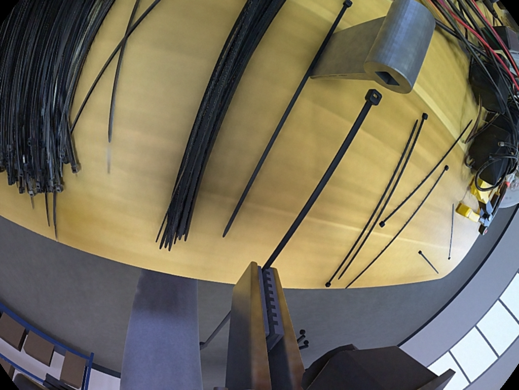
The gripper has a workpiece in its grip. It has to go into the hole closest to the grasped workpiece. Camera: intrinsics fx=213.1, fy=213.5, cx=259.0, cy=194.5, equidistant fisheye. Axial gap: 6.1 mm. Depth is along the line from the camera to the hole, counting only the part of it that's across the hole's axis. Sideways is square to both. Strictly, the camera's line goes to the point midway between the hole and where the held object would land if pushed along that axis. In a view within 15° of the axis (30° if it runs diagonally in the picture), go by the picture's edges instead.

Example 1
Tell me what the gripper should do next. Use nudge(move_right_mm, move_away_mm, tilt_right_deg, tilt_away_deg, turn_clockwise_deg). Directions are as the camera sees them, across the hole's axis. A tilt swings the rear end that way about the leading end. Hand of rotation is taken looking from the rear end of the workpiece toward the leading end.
nudge(1.7, -3.8, 2, 0, 7)
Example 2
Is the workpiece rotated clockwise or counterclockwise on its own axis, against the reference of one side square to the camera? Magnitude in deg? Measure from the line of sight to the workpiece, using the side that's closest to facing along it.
Unclear from this view: probably between 37° clockwise and 1° clockwise. I'd look again from closer, or from another side.
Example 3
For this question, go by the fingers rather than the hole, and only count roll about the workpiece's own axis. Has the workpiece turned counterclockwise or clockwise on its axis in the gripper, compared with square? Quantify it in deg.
Unclear from this view: somewhere between 15° clockwise and 21° counterclockwise. A closer look or another angle would help.
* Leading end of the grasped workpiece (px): (376, 91)
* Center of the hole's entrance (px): (387, 78)
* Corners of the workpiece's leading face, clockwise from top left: (369, 87), (374, 87), (383, 95), (377, 95)
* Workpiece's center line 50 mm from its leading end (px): (314, 197)
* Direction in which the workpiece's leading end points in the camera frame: [0.46, -0.82, -0.34]
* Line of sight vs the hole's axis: 66°
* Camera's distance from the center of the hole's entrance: 8.9 cm
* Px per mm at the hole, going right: 2.6
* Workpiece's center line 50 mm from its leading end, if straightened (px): (317, 199)
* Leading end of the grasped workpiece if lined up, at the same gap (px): (381, 90)
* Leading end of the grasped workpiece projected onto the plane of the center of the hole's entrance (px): (382, 79)
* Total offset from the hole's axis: 4 mm
